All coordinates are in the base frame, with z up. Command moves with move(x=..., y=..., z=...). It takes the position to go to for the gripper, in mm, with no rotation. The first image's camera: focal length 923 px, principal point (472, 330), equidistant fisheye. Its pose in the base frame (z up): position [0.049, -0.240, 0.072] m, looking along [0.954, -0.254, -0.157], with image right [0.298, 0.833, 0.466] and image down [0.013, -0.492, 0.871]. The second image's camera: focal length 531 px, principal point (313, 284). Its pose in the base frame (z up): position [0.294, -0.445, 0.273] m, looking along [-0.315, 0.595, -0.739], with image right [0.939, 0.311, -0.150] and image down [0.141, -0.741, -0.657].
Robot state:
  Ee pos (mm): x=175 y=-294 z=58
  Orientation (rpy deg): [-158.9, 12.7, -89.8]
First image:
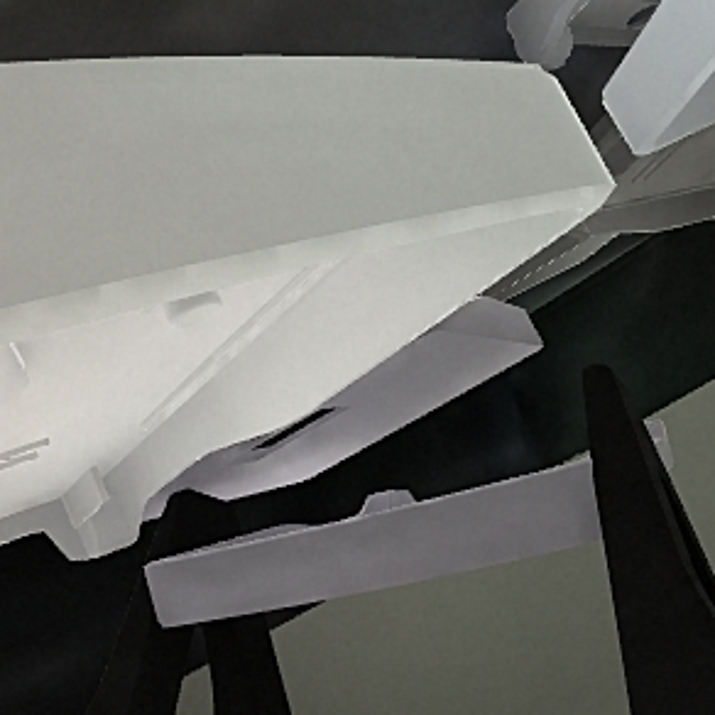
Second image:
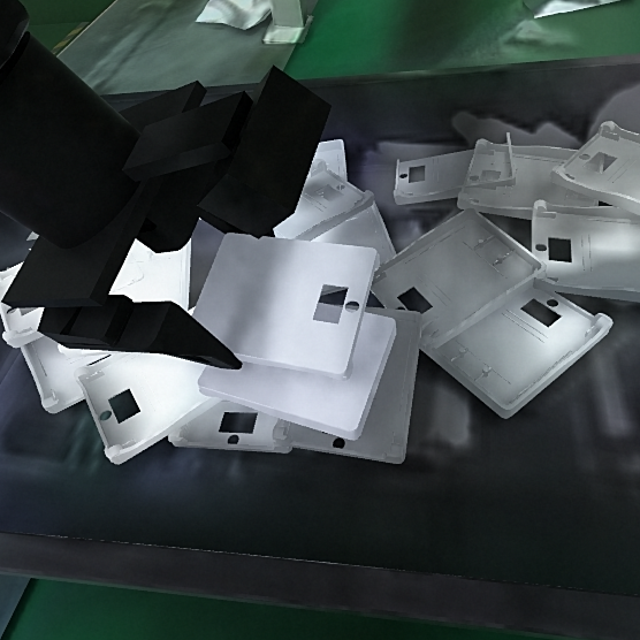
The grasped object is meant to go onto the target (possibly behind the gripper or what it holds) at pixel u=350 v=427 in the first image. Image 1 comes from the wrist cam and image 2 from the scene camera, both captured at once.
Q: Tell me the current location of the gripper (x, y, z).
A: x=175 y=-294 z=58
